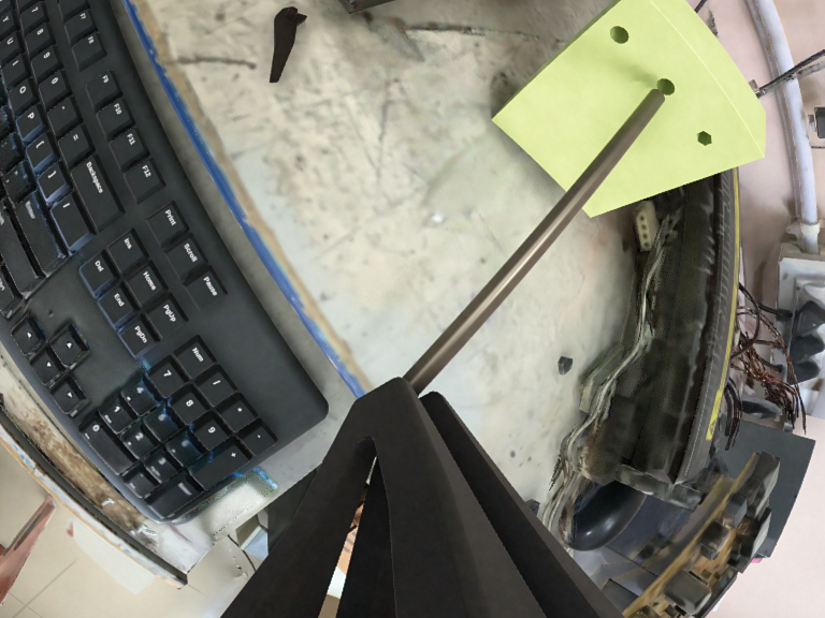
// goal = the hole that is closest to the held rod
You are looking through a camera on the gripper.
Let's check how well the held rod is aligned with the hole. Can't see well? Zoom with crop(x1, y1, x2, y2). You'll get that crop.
crop(600, 60, 710, 170)
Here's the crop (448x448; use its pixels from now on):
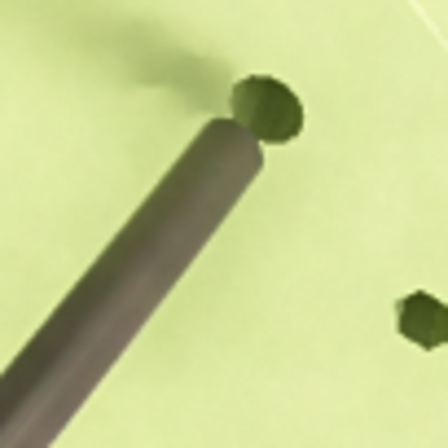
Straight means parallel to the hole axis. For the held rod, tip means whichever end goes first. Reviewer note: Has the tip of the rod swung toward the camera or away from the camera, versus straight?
The tip has swung 8° toward the camera.
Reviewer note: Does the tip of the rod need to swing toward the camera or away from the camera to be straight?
The tip needs to swing 8° away from the camera.
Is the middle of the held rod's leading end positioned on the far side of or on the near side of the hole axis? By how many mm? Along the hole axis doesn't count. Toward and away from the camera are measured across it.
far side, 2 mm
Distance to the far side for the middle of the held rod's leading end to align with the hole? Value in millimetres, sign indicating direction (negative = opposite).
-2
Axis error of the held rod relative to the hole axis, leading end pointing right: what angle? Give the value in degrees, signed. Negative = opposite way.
9
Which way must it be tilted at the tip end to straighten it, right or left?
left
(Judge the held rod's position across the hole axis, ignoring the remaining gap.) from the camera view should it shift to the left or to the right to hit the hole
to the right
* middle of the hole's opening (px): (266, 109)
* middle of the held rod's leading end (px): (232, 148)
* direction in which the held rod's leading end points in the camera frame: [0.67, -0.74, 0.03]
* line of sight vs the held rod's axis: 41 degrees
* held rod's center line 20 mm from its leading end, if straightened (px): (174, 284)
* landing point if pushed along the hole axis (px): (244, 117)
